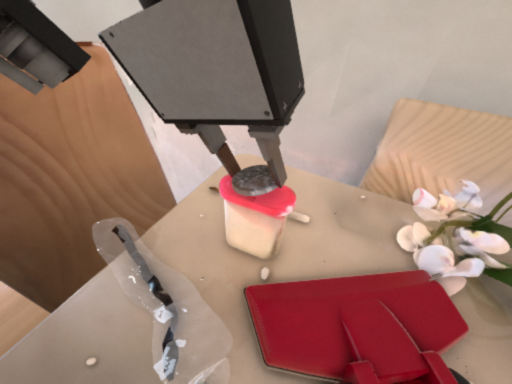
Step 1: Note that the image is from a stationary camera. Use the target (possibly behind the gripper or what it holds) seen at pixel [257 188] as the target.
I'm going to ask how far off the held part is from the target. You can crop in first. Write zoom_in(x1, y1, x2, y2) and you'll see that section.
zoom_in(190, 110, 330, 250)
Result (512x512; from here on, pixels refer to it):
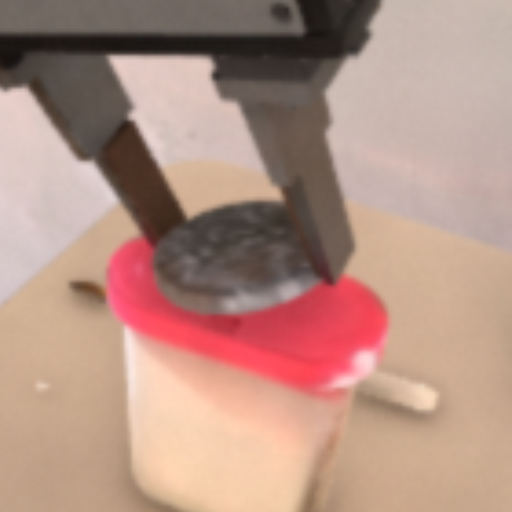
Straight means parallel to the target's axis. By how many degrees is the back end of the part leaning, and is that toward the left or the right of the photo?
12°, toward the left.
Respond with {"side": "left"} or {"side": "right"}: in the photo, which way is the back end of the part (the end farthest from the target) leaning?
{"side": "left"}
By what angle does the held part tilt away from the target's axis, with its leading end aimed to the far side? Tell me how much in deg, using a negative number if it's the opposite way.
-8
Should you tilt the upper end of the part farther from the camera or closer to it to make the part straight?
closer
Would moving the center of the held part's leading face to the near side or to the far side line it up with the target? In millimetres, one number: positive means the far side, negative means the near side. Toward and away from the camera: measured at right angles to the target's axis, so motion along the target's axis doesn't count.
-0.2
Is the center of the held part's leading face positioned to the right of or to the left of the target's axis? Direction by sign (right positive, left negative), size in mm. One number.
0.4
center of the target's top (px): (245, 287)
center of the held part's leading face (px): (249, 262)
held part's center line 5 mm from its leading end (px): (246, 249)
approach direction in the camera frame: [-0.06, 0.76, 0.65]
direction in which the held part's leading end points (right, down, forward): [0.15, 0.84, 0.52]
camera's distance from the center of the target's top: 27.1 cm
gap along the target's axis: 10.9 mm
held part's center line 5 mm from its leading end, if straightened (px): (249, 250)
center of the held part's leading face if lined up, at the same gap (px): (247, 262)
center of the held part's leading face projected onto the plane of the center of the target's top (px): (247, 287)
